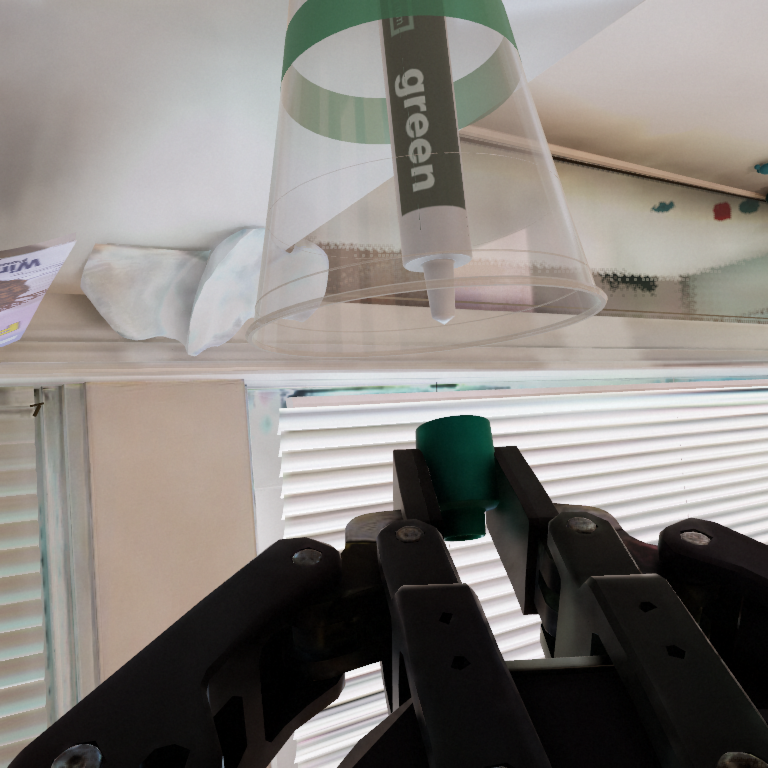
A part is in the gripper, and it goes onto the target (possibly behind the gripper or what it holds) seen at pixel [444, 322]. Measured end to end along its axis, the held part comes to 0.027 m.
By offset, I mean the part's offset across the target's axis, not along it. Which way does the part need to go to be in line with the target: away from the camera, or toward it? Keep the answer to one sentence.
It needs to go away from the camera.
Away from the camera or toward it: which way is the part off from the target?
toward
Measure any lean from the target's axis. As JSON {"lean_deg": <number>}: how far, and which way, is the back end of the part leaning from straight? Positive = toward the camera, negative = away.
{"lean_deg": 16}
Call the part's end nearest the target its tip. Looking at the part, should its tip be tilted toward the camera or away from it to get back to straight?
toward
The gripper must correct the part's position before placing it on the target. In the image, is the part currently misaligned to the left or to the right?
To the left
